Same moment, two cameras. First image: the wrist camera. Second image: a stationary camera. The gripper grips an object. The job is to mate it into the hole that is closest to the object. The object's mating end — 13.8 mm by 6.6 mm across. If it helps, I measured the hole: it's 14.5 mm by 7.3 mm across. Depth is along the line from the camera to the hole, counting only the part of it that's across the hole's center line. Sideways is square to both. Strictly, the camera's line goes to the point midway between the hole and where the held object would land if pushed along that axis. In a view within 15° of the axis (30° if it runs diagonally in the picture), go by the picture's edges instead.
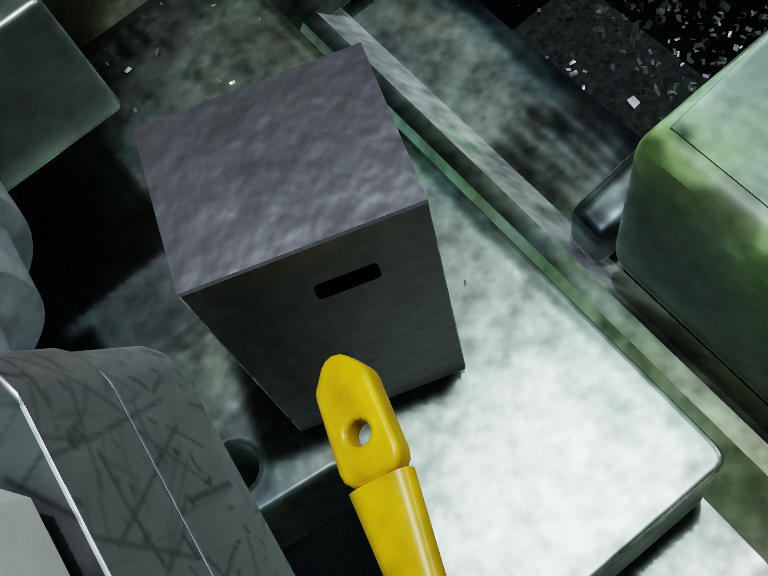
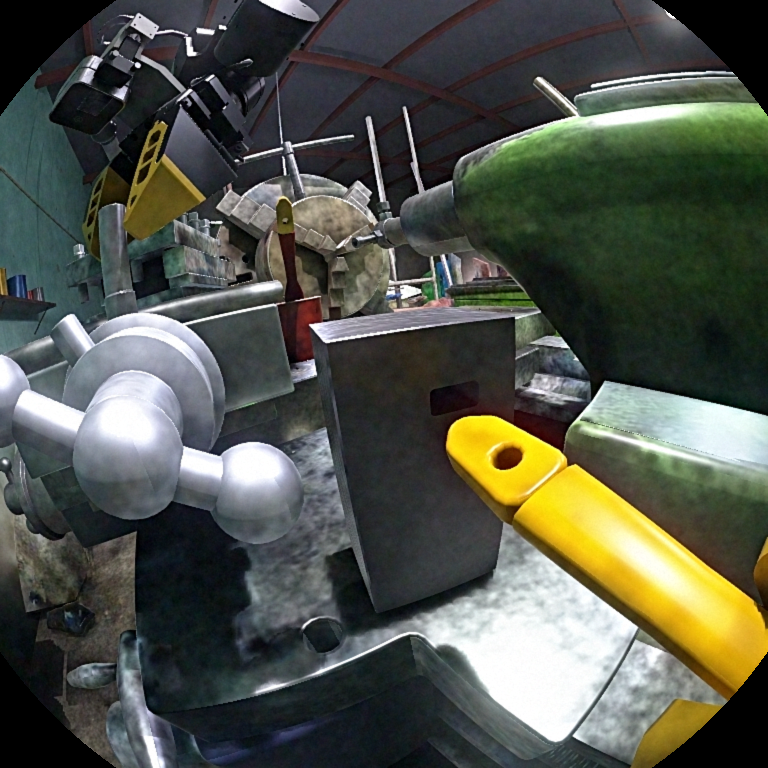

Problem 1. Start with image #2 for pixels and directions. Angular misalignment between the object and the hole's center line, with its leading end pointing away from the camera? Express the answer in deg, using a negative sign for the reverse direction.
-0.9
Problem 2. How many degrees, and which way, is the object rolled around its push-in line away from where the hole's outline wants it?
19.2° counterclockwise.
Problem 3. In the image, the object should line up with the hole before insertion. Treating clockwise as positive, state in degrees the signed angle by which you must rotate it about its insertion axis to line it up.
+19.2°
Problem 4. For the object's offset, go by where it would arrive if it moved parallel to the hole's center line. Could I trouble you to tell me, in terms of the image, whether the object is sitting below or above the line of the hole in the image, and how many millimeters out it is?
Below, 6 mm
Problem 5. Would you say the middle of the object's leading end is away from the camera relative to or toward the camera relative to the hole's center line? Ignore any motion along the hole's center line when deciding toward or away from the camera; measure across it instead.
Toward
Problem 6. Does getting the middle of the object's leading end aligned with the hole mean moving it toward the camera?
No
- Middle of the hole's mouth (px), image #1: (347, 281)
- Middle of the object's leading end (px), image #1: (337, 358)
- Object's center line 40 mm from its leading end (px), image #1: (404, 545)
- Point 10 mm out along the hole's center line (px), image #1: (362, 322)
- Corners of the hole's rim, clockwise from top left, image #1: (311, 286), (377, 261), (382, 276), (319, 300)
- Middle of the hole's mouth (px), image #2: (455, 398)
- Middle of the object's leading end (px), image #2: (459, 430)
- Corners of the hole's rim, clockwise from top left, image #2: (429, 390), (478, 379), (478, 405), (430, 417)
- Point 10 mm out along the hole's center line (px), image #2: (476, 410)
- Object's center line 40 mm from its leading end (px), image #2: (610, 546)
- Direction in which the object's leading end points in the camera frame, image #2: [-0.31, -0.27, 0.91]
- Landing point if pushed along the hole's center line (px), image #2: (429, 407)
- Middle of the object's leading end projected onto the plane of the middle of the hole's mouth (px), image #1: (316, 295)
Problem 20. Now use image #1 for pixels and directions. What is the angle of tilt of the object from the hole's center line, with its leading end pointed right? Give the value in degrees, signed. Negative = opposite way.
-0.9
